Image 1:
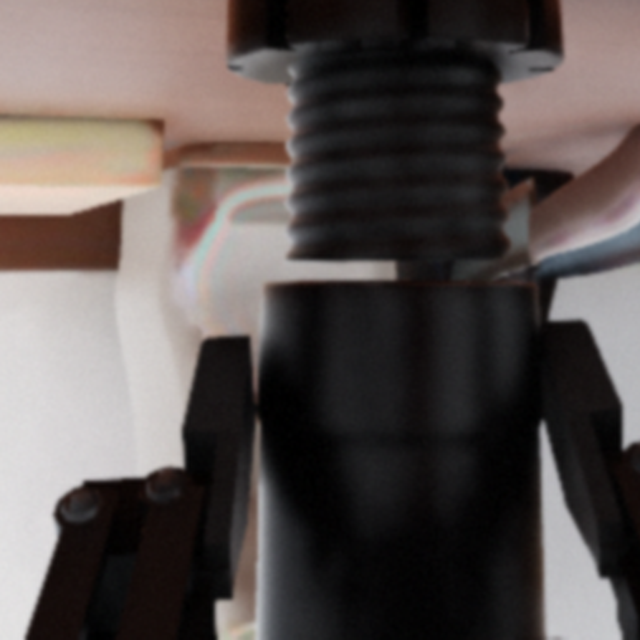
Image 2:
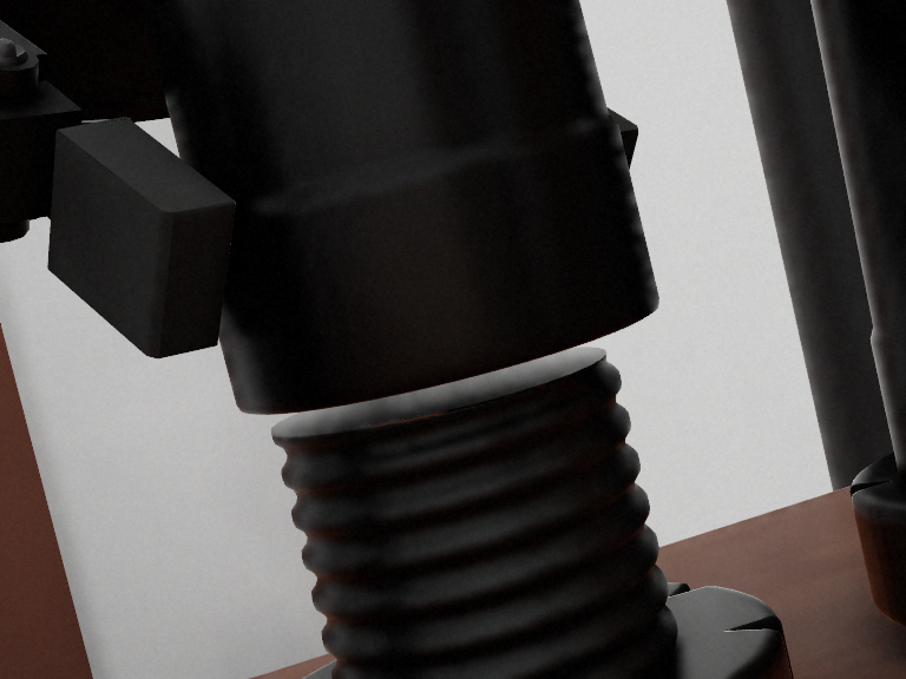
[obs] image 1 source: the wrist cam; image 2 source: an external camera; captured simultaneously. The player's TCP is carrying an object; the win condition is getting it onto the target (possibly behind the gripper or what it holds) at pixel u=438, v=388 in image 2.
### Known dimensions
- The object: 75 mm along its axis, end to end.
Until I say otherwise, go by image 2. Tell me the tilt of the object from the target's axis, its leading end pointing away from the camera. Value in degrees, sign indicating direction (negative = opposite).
0
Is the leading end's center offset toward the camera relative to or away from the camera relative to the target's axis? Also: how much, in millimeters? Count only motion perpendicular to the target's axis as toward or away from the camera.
1.3 mm toward
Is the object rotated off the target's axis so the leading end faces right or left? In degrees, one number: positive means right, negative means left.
1
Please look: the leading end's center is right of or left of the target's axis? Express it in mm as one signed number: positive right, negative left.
1.8
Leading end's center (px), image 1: [399, 281]
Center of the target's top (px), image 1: [395, 261]
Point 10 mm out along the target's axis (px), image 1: [396, 331]
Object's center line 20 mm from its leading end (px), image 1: [399, 425]
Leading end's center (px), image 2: [449, 357]
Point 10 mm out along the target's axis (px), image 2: [416, 292]
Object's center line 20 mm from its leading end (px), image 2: [400, 161]
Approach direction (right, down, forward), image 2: [0.23, 0.97, 0.09]
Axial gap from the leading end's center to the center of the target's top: 3.0 mm
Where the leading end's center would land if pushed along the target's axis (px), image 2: [456, 386]
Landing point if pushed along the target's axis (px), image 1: [398, 261]
